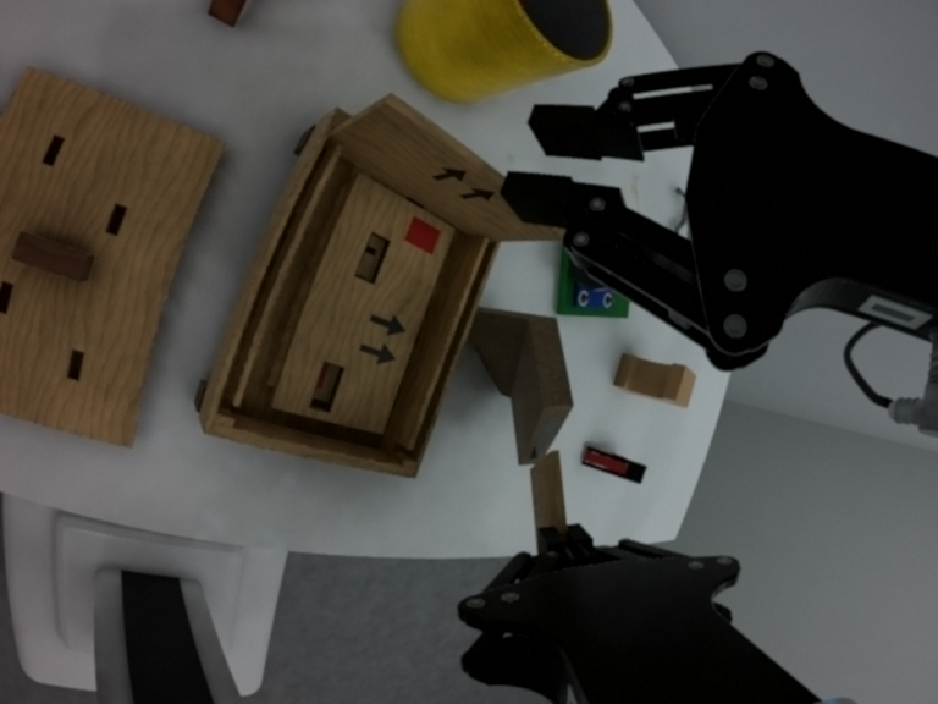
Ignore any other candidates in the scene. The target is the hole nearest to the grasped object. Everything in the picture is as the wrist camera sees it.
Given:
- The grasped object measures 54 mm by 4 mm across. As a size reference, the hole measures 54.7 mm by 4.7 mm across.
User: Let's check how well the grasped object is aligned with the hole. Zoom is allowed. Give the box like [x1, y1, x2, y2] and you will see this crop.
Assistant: [480, 410, 630, 560]
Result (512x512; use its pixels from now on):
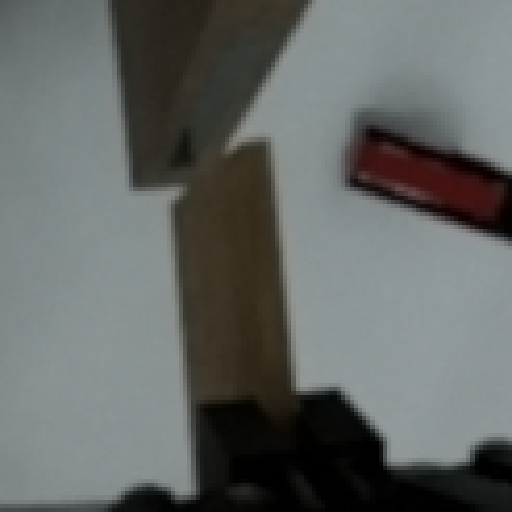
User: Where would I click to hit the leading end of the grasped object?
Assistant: [213, 174]
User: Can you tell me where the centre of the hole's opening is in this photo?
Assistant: [207, 115]
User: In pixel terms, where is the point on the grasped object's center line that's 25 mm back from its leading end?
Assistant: [230, 348]
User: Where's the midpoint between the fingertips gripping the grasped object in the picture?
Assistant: [260, 449]
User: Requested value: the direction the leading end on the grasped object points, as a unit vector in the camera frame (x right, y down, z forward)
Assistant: [-0.06, -0.92, 0.39]
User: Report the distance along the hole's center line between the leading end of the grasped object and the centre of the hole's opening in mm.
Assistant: 8.9 mm
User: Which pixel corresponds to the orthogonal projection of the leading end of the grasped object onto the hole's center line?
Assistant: [215, 174]
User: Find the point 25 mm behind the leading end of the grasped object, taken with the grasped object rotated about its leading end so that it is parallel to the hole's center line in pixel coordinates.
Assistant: [236, 345]
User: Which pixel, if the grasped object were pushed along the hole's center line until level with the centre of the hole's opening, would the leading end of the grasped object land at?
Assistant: [205, 115]
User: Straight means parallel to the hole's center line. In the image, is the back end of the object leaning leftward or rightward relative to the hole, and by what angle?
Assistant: Leftward, 2°
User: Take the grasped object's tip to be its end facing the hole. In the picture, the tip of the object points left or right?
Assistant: right
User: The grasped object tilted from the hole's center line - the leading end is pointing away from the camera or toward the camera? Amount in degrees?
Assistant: Toward, 7°
